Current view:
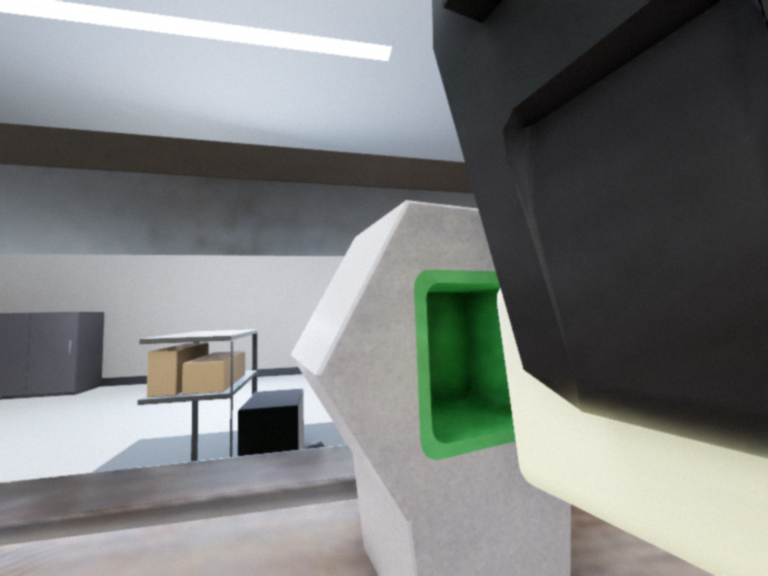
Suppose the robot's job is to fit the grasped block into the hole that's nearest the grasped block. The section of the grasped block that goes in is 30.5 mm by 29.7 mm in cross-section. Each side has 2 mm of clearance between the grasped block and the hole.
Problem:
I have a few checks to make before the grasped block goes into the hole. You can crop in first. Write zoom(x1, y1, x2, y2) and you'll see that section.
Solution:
zoom(340, 180, 690, 530)
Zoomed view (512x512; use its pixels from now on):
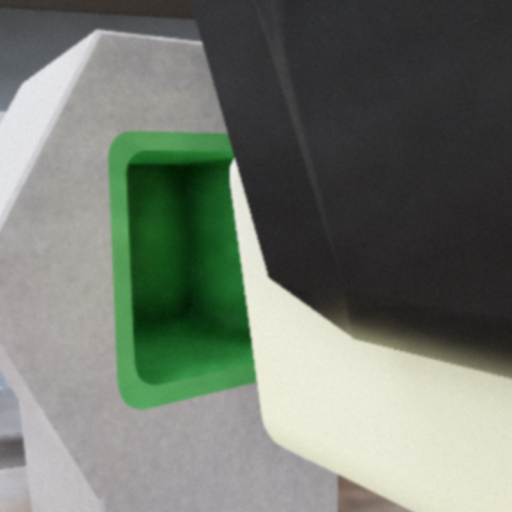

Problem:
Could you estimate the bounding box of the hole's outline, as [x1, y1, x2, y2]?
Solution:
[125, 150, 305, 390]

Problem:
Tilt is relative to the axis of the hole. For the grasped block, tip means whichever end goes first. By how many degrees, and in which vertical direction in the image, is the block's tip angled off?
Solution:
4° down

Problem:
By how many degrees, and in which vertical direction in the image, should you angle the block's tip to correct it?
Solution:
4° up

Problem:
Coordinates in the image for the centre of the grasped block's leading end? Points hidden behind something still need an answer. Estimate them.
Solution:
[336, 276]

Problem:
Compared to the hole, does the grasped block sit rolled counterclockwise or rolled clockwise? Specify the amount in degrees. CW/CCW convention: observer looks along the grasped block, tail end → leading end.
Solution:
1° counterclockwise

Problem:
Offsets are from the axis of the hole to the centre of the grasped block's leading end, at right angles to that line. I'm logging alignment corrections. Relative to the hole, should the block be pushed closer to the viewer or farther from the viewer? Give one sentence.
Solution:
It should be pushed farther from the viewer.

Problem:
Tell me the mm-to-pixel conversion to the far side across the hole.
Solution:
5.0

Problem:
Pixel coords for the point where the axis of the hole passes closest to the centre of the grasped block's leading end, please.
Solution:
[349, 278]

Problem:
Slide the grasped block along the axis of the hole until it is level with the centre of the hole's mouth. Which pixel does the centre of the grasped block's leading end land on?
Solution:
[211, 256]

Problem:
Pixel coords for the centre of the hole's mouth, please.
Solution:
[221, 258]

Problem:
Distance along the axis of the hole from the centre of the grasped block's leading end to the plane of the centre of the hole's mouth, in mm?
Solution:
22 mm
